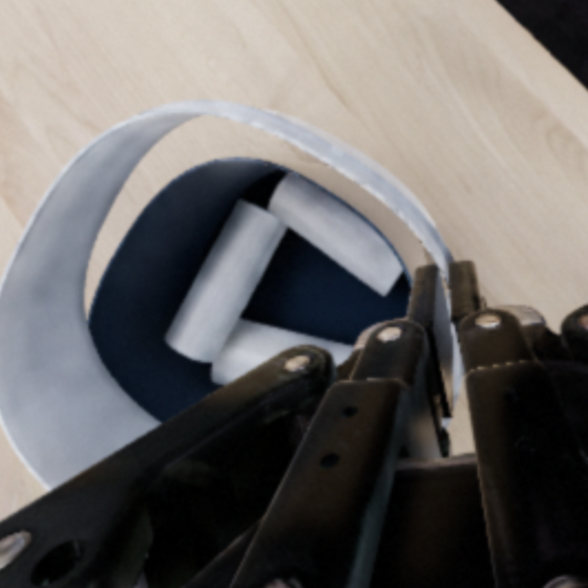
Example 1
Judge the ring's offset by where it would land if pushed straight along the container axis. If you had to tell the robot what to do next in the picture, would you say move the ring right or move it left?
I'd say move it left.
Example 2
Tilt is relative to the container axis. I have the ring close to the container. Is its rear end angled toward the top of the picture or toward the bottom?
Bottom
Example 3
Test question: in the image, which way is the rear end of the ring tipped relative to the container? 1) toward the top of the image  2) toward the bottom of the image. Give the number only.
2
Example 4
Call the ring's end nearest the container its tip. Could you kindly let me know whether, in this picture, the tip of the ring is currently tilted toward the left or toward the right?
The tip is tilted toward the left.
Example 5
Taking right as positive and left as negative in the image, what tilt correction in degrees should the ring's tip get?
2.9°
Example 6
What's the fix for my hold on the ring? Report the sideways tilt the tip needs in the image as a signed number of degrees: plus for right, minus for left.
2.9°
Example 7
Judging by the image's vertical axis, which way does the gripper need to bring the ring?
Down
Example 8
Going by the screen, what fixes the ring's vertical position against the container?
Bring it lower
